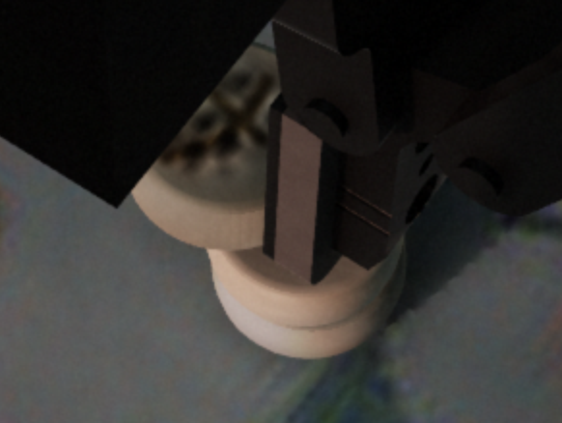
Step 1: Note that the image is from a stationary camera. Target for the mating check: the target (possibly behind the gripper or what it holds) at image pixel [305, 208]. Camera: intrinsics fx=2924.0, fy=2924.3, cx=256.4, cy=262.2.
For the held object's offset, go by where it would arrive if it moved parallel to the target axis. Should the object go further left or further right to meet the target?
right
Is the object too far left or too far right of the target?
left
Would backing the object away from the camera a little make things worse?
No
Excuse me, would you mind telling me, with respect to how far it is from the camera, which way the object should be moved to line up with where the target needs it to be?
Farther from the camera
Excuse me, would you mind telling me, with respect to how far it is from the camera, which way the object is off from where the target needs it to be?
Too near the camera
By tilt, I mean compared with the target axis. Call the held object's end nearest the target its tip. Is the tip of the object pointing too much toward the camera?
Yes
